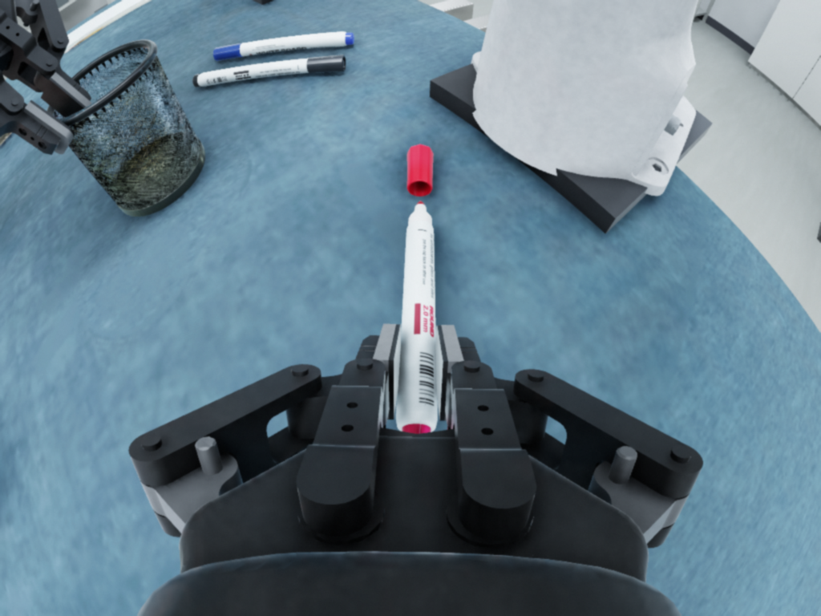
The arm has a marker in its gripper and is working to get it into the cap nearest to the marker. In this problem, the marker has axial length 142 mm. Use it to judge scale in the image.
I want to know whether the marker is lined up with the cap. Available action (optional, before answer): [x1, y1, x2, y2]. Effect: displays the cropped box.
[390, 150, 490, 250]
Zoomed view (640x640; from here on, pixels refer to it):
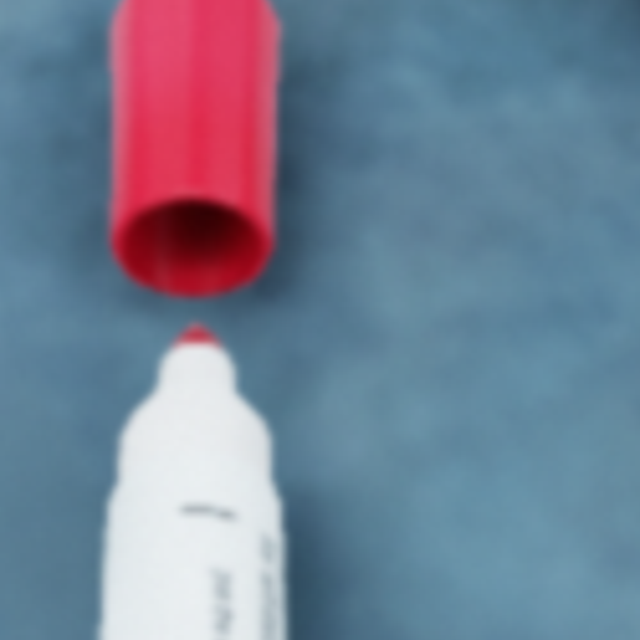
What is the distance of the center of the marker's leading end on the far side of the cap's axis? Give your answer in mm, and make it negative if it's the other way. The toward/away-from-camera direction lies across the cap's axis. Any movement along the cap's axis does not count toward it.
-3
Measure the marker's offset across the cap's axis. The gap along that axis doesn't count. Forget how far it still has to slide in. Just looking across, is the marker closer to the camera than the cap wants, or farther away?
closer
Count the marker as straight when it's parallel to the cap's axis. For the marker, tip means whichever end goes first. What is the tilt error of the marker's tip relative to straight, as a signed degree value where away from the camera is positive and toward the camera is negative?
+14°
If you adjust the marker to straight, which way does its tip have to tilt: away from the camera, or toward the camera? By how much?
Toward the camera, 14 degrees
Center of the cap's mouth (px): [191, 247]
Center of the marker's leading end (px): [197, 332]
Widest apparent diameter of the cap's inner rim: 140 px
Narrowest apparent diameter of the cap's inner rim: 92 px
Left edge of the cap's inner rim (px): [121, 246]
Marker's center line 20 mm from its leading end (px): [195, 469]
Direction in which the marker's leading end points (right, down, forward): [0.03, -0.78, 0.63]
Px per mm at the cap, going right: 10.6
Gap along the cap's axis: 13 mm
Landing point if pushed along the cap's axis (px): [199, 226]
